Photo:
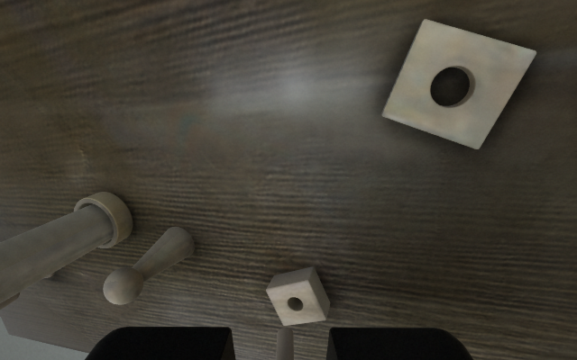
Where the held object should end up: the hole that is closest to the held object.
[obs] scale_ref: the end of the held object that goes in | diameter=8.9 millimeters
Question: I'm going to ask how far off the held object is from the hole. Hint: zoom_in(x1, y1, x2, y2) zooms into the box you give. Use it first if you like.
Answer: zoom_in(210, 250, 320, 360)
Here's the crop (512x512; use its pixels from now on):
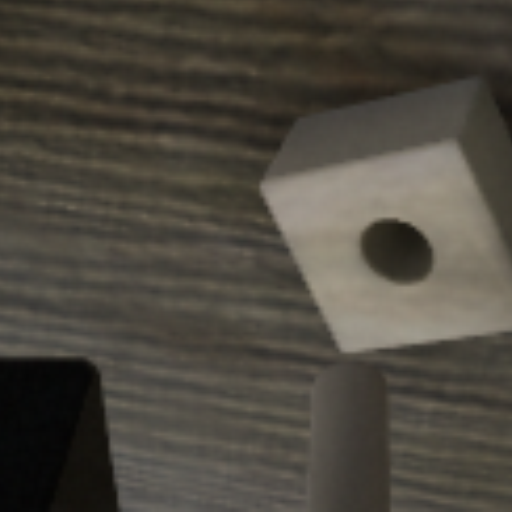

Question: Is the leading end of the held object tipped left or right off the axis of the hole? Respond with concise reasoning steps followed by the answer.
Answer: Leading end at x=350, y=386
10 mm back along its center line: x=348, y=462
If it were straight, that would be at x=322, y=457
The difference has a component of 26.1 px right
At about 9.35 px/mm, that's 26.1 / 9.35 = 2.8 mm
Its tail end leans asin(2.8 / 10) = 16° that way, so its leading end points left
Answer: left

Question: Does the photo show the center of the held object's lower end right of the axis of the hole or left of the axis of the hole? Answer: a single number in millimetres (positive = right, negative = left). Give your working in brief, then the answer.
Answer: Leading end at x=350, y=386, hole at x=396, y=253
Gap along the axis ≈ 22.7 mm
Pushed straight in, it lands at x=402, y=253
Its miss has a component of 5.7 px right
Scale that way ≈ 7.76 px/mm
Offset = 5.7 / 7.76 = 0.7 mm
Answer: 0.7
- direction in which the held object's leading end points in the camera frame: [0.01, -0.33, 0.94]
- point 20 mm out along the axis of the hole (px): x=350, y=369
